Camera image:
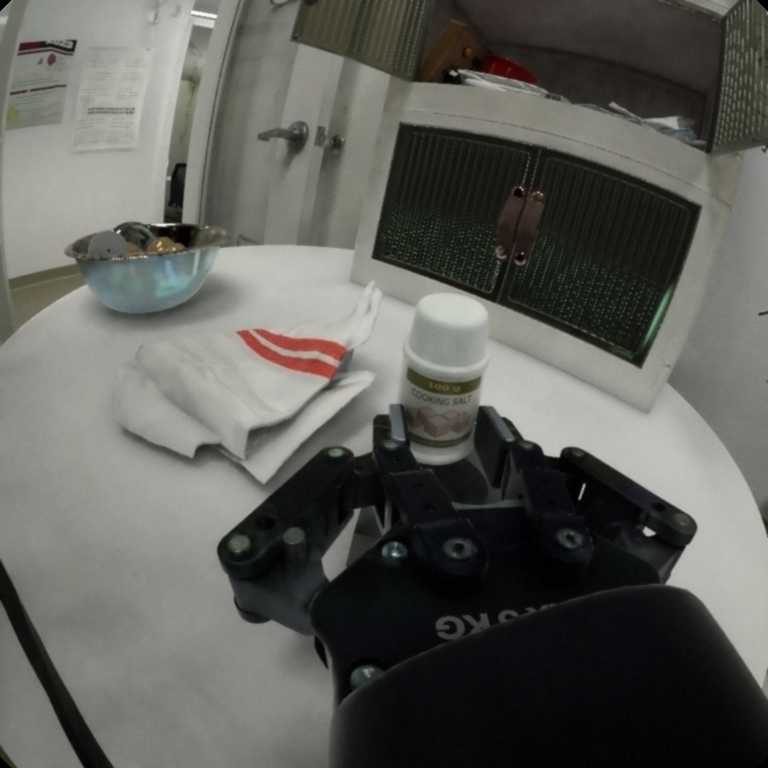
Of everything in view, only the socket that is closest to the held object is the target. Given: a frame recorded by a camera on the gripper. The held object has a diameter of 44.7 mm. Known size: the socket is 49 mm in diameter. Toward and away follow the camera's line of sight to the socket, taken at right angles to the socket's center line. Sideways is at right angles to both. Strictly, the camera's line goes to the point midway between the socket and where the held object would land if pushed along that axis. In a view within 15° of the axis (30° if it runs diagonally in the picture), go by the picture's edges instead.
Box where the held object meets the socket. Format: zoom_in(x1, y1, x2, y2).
zoom_in(280, 200, 580, 500)
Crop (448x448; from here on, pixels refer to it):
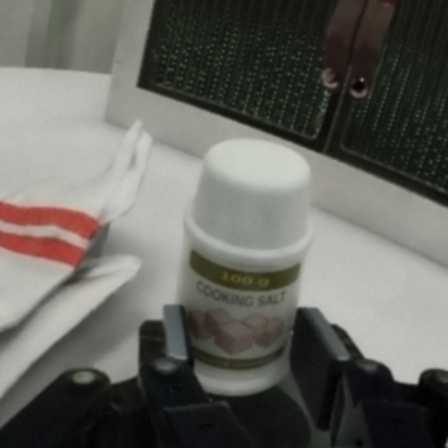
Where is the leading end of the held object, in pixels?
(227, 347)
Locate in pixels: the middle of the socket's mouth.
(244, 418)
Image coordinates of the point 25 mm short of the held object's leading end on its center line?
(237, 289)
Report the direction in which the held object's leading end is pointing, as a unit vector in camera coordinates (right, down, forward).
[-0.04, 0.80, 0.60]
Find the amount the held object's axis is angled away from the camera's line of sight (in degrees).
46.2
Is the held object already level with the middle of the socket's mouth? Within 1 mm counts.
No
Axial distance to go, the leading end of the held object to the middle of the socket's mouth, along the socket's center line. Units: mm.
18.3 mm
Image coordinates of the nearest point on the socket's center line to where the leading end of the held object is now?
(260, 379)
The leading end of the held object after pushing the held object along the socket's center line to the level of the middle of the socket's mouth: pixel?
(213, 386)
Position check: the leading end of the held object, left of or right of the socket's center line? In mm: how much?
14.2 mm left
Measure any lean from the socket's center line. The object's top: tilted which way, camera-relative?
Toward the camera.
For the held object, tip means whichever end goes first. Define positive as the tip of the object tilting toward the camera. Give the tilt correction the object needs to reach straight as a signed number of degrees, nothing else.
8.8
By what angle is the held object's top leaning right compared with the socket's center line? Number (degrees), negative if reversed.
-5.7
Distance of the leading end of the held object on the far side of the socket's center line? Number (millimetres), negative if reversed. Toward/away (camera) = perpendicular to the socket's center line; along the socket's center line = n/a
10.6
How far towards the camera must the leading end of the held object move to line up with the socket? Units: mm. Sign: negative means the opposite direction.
10.6
